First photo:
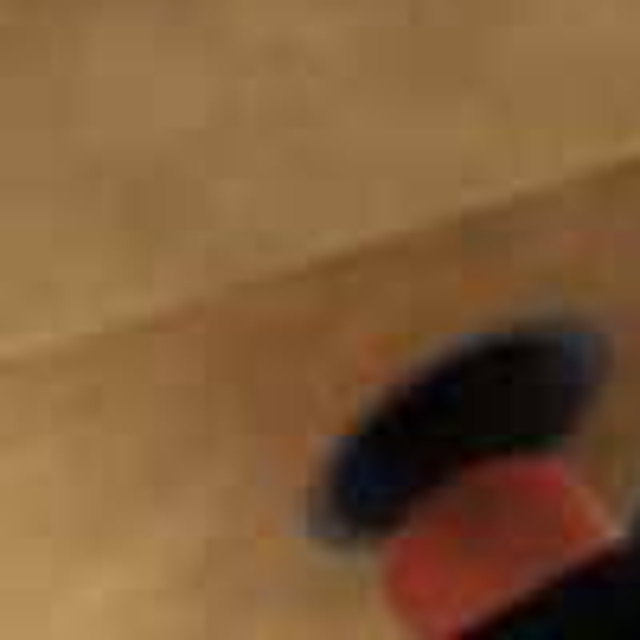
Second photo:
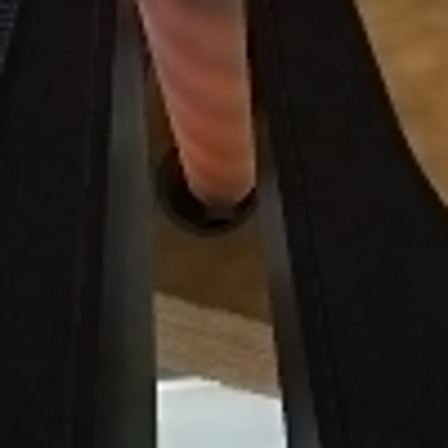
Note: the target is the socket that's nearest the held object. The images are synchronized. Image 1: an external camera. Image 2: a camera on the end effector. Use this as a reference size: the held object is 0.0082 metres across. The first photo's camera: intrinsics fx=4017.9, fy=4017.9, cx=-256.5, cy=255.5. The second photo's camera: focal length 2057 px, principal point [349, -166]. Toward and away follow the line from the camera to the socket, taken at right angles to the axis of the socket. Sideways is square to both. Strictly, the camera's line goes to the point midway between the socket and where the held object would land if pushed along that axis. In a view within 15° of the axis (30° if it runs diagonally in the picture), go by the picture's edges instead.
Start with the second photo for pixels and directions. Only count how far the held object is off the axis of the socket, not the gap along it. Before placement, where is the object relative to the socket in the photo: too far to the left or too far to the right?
It's too far to the right.
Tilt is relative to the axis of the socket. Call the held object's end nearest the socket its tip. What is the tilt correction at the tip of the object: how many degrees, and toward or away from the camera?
8° toward the camera
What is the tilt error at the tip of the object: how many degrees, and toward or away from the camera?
8° away from the camera
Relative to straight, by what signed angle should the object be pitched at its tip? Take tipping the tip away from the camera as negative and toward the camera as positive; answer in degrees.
+8°
